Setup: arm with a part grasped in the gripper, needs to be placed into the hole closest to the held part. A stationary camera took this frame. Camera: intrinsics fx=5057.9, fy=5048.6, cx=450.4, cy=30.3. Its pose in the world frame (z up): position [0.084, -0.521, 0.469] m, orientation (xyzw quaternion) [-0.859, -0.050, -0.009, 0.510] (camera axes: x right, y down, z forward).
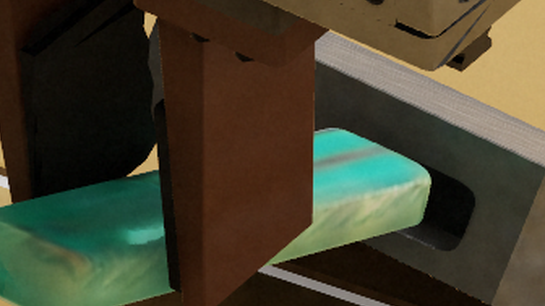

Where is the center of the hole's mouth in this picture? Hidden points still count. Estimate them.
(410, 198)
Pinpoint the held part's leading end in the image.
(377, 175)
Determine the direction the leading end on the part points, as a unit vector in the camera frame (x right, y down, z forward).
[0.55, -0.12, 0.82]
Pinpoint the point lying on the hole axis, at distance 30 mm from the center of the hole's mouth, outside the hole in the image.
(320, 180)
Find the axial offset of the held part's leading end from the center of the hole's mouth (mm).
9.2
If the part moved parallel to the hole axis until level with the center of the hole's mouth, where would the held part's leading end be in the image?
(405, 180)
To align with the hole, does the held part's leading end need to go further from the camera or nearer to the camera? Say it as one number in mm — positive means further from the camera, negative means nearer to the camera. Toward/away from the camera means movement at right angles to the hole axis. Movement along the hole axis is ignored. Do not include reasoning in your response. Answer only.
-1.8
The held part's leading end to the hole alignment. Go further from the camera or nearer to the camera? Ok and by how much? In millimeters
1.8 mm nearer
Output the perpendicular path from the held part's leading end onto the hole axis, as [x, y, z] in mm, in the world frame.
[1.3, -2.1, -2.0]
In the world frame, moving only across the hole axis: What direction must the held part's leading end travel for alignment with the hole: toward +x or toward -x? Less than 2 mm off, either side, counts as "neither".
neither
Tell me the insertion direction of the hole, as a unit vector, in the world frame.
[0.45, 0.74, -0.50]
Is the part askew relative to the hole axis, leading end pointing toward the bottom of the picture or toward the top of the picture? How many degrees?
15° up
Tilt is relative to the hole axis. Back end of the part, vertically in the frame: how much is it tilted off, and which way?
15°, down
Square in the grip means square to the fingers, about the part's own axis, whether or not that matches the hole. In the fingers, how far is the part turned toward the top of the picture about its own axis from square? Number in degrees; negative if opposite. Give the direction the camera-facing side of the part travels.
-1
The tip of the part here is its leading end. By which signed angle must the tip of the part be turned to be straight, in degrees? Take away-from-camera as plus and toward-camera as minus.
+3°
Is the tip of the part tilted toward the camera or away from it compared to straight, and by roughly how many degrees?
Toward the camera, 3°
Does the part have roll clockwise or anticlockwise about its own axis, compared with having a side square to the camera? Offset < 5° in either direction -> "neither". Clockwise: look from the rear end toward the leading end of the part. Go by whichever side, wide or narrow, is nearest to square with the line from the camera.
clockwise
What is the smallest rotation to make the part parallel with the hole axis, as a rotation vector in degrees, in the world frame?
[-13, 8, 0]
